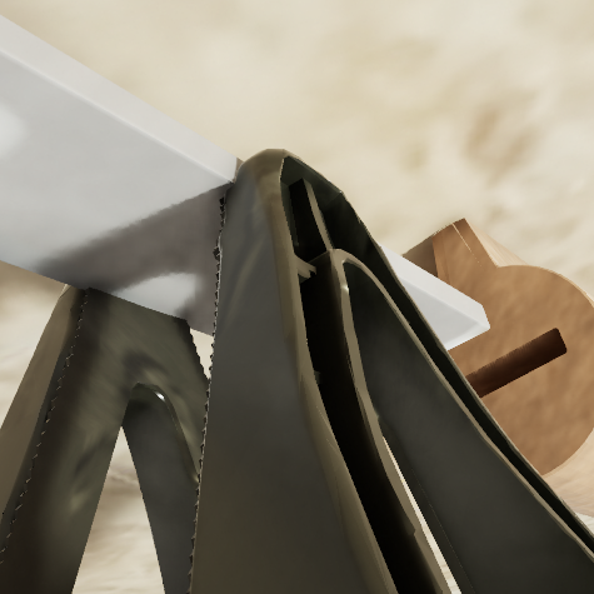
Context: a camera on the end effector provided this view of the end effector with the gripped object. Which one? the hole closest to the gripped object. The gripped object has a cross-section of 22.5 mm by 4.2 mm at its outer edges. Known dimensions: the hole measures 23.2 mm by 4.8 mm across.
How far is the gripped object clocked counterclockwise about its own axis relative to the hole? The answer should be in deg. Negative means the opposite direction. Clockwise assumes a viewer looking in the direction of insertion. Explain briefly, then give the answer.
Across its leading end, its midline runs from (361, 380) to (487, 316)
Matched to the hole, that would run from (362, 382) to (486, 314)
So it's rolled about 2° clockwise
Final answer: -2
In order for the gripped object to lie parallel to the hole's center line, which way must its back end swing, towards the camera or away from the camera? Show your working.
If it were straight, the gripped object would be seen about 34° from end-on
It's seen about 32° from end-on
Its back end leans 34 - 32 = 2° towards the camera, so its leading end points away from the camera
Final answer: Away
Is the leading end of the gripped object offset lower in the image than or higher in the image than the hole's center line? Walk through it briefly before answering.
Leading end at (422, 349), hole at (503, 371)
Gap along the axis ≈ 23.8 mm
Pushed straight in, it lands at (495, 383)
Its miss has a component of 14.7 px down in the image
Scale that way ≈ 5.98 px/mm
Offset = 14.7 / 5.98 = 2.5 mm
Final answer: Lower
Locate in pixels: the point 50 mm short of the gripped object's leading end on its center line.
(200, 245)
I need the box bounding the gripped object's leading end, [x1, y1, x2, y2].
[358, 304, 492, 392]
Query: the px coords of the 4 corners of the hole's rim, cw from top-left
(442, 388), (557, 326), (568, 351), (450, 413)
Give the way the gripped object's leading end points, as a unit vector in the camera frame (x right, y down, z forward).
[0.54, 0.33, 0.77]
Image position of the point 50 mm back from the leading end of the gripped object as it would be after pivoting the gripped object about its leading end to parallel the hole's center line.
(188, 238)
